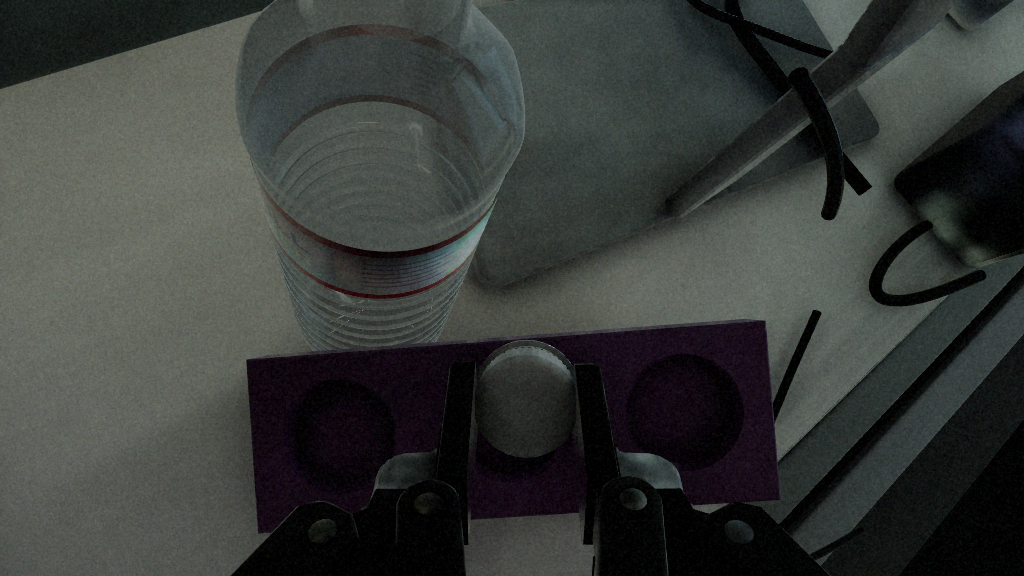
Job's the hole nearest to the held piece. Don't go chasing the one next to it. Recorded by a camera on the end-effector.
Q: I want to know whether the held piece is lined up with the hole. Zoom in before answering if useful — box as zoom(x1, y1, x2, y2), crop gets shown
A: zoom(300, 170, 690, 560)
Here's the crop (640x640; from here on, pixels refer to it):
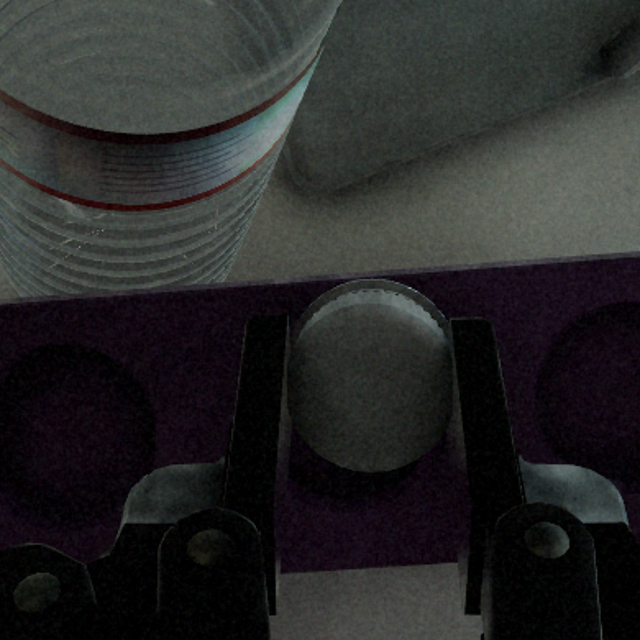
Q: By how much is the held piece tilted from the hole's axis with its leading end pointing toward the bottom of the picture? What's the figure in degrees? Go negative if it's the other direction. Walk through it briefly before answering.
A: Leading end at (372, 362)
10 mm back along its center line: (371, 378)
If it were straight, that would be at (371, 371)
The difference has a component of 7.5 px toward the bottom of the picture
At about 6.65 px/mm, that's 7.5 / 6.65 = 1.1 mm
Its back end leans asin(1.1 / 10) = 6° that way, so its leading end points toward the top of the picture
So: -6
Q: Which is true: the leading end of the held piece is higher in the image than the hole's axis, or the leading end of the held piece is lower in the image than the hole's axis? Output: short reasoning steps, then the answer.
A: Leading end at (372, 362), hole at (344, 418)
Gap along the axis ≈ 15.1 mm
Pushed straight in, it lands at (374, 350)
Its miss has a component of 67.5 px toward the top of the picture
Scale that way ≈ 5.78 px/mm
Offset = 67.5 / 5.78 = 11.7 mm
So: Higher
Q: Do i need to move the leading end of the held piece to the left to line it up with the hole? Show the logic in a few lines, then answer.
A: Leading end at (372, 362), hole at (344, 418)
Gap along the axis ≈ 15.1 mm
Pushed straight in, it lands at (374, 350)
Its miss has a component of 29.7 px to the right
Scale that way ≈ 5.76 px/mm
Offset = 29.7 / 5.76 = 5.2 mm
So: Yes
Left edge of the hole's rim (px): (249, 417)
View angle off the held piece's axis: 14 deg
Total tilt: 6 deg
